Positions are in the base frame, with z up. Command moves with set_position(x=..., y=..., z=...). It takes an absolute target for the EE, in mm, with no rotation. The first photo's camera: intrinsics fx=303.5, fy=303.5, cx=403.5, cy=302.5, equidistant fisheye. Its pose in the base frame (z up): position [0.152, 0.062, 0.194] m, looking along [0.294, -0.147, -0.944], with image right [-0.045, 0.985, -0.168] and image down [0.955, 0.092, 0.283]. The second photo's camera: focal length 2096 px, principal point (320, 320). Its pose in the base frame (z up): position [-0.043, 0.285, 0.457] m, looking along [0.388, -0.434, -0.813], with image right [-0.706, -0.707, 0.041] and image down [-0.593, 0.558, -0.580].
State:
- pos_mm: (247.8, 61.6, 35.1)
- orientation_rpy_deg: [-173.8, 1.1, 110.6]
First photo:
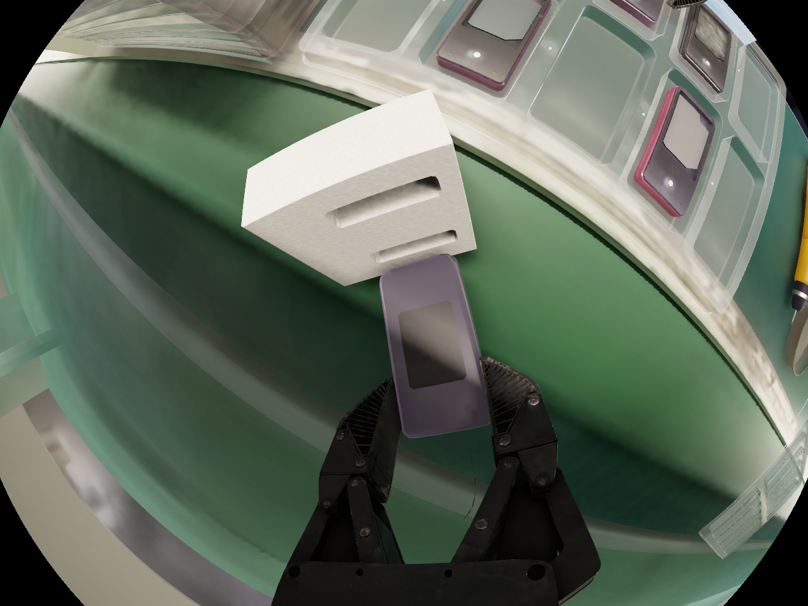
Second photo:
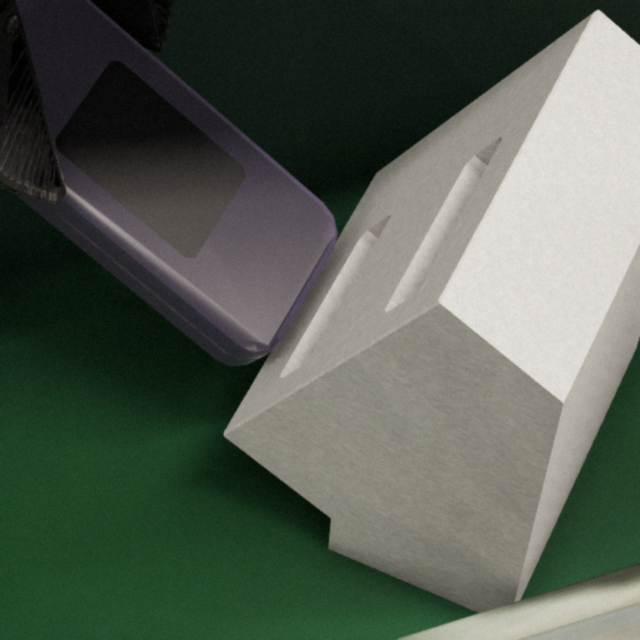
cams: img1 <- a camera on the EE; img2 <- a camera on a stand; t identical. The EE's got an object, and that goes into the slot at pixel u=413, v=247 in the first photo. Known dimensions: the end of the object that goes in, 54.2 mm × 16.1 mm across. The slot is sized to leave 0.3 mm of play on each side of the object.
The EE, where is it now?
(247.8, 61.6, 35.1)
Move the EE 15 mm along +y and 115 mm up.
set_position(x=247.8, y=76.6, z=150.1)
